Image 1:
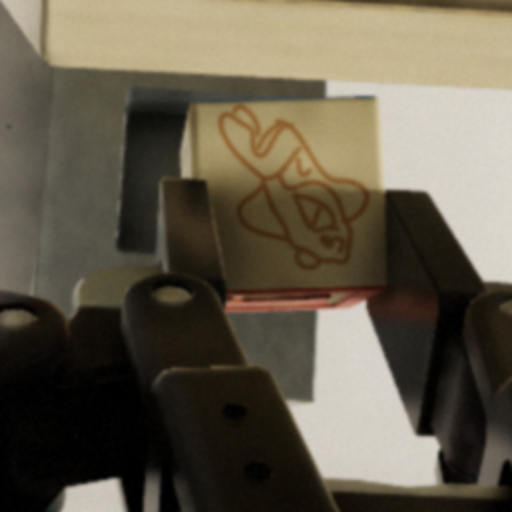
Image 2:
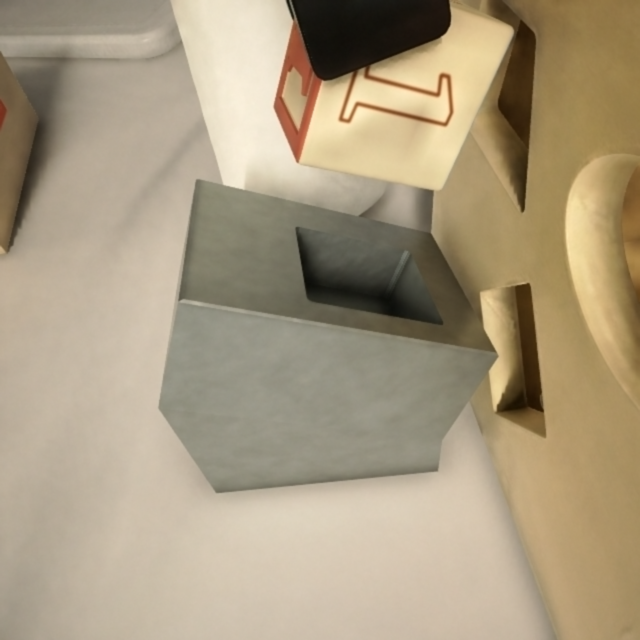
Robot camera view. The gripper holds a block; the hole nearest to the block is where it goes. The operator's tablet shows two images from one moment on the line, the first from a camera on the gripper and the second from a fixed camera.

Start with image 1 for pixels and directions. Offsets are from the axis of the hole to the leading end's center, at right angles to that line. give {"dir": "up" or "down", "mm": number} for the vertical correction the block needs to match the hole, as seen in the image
{"dir": "up", "mm": 18}
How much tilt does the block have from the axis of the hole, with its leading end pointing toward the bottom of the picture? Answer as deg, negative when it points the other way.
-1
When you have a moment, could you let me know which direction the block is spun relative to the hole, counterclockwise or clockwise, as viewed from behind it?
Counterclockwise
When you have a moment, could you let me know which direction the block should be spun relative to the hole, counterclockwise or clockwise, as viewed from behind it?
Clockwise
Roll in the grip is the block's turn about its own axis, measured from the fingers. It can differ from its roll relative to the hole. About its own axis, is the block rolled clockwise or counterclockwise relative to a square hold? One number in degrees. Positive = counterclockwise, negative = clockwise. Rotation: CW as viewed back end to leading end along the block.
+4
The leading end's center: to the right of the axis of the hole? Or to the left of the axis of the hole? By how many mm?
9 mm right
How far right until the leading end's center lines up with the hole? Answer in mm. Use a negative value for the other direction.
-9
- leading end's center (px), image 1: x=265, y=227
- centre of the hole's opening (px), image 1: x=204, y=173
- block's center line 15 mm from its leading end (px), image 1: x=276, y=212
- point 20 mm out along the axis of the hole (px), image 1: x=211, y=149
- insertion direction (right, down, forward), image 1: [-0.01, 0.16, 0.99]
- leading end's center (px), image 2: x=352, y=149
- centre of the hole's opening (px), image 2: x=365, y=272
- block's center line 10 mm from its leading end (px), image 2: x=368, y=100
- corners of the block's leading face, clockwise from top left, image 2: x=271, y=108, x=395, y=136, x=443, y=194, x=295, y=166
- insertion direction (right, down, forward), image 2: [-0.30, 0.76, 0.57]
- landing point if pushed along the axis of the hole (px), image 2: x=306, y=281
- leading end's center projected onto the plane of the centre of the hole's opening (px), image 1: x=245, y=257
